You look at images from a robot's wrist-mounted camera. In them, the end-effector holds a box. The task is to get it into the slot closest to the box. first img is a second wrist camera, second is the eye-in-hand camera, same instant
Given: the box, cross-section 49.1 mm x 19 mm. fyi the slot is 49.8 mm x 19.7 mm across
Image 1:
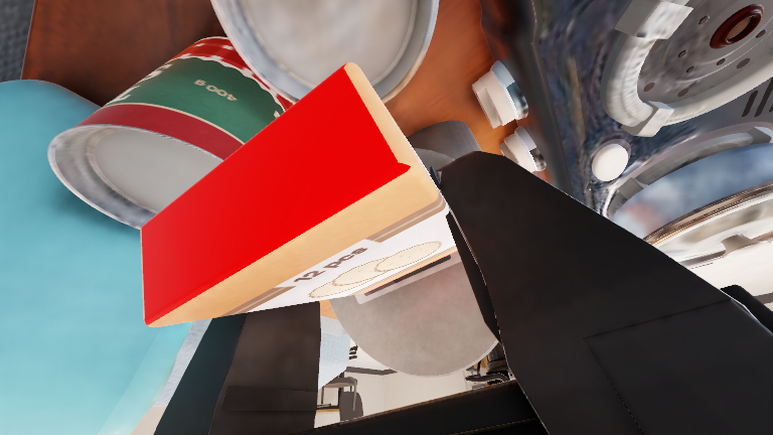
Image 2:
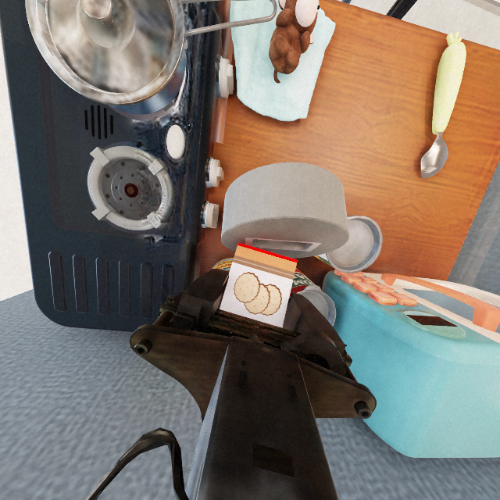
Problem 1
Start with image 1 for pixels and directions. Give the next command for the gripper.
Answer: Tilt the box's back end 8° down in the image and 12° away from the camera, pivoting on its leading end. Shift the box 3.3 mm down in the image and 11.2 mm away from the camera. Then guide it straight in.
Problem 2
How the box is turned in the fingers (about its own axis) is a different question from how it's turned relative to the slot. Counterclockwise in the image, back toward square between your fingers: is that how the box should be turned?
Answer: No
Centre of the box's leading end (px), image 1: (405, 248)
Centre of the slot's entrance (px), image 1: (394, 259)
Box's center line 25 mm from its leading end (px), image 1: (378, 241)
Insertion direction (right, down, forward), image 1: [0.55, 0.02, 0.83]
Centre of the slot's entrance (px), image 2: (281, 245)
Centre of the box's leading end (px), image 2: (267, 253)
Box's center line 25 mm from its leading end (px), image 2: (259, 282)
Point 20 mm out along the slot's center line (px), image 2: (281, 268)
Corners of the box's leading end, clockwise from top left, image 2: (238, 242), (299, 260), (291, 263), (238, 247)
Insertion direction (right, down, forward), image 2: [0.04, -0.96, 0.28]
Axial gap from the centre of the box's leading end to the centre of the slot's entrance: 7.6 mm
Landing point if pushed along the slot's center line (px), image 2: (267, 244)
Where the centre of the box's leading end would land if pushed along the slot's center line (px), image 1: (413, 247)
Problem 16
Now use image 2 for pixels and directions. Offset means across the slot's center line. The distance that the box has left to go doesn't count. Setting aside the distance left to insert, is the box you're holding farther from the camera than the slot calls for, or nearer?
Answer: Nearer
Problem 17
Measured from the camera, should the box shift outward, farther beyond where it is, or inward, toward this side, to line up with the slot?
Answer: Outward
